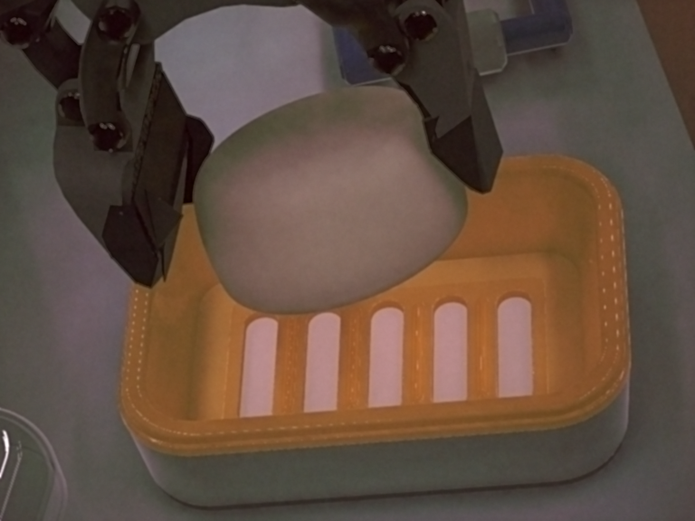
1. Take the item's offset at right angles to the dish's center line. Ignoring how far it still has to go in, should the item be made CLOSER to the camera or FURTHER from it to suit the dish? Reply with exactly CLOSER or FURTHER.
FURTHER
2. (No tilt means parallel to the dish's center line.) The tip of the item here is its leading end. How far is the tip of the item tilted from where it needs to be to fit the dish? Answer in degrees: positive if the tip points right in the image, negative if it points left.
+7°
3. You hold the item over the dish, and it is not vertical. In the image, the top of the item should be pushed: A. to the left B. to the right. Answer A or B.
B
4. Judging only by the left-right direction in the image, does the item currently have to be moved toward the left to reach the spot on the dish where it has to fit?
No
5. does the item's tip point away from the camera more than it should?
no
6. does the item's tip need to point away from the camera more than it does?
yes
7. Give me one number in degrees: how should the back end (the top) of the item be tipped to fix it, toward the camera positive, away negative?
+19°
